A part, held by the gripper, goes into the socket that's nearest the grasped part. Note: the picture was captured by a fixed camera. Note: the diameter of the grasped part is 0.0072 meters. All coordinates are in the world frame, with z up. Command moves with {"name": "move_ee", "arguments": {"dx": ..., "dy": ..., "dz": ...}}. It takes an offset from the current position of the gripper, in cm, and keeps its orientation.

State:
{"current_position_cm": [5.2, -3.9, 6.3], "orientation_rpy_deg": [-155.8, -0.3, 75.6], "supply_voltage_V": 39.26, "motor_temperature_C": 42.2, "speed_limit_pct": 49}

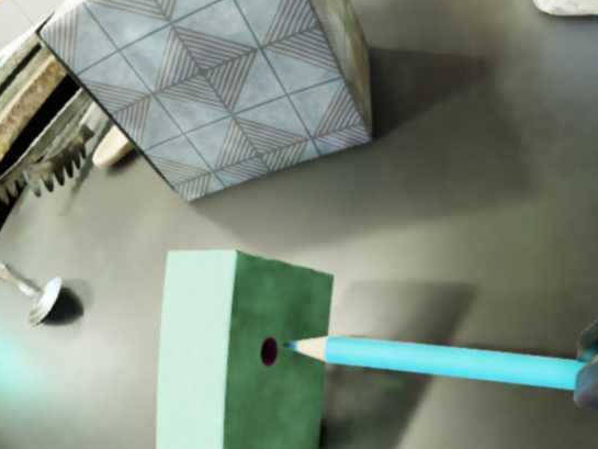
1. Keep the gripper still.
{"name": "move_ee", "arguments": {"dx": 0.0, "dy": 0.0, "dz": 0.0}}
